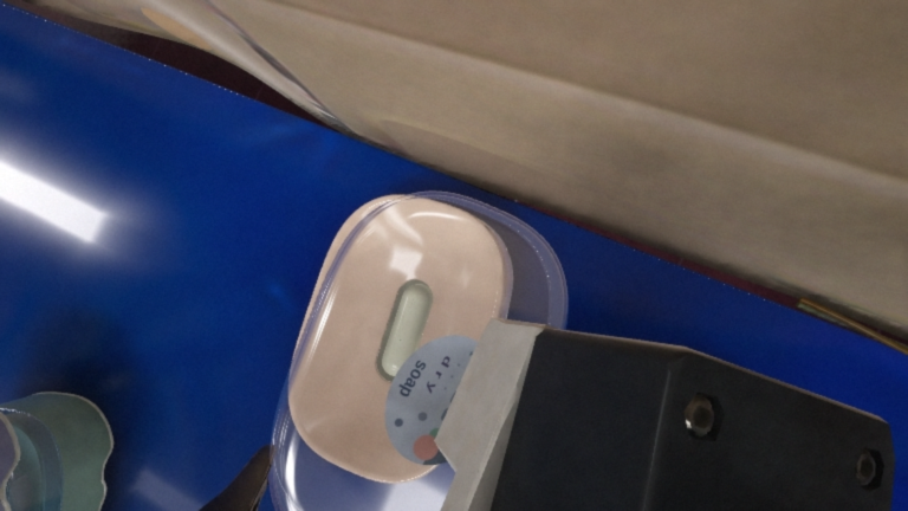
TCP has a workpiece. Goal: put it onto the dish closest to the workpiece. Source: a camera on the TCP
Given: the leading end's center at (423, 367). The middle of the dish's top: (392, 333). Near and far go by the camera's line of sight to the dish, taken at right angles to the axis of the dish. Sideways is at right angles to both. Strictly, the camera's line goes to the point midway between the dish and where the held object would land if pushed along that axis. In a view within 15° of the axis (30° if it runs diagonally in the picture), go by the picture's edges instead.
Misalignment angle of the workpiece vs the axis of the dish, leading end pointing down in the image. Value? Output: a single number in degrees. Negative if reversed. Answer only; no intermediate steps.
-14
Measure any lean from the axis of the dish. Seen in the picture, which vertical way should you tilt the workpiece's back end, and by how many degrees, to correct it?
Up, 14°
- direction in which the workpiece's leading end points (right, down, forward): [-0.26, 0.01, 0.97]
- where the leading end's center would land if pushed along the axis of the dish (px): (437, 358)
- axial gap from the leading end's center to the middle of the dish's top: 25.0 mm
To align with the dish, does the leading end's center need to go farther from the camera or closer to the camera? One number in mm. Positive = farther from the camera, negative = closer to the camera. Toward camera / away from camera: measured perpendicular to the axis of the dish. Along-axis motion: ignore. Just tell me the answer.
15.9
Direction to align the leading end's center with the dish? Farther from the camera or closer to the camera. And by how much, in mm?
farther, 15.9 mm
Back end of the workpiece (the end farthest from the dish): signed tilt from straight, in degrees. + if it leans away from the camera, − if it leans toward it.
-22°
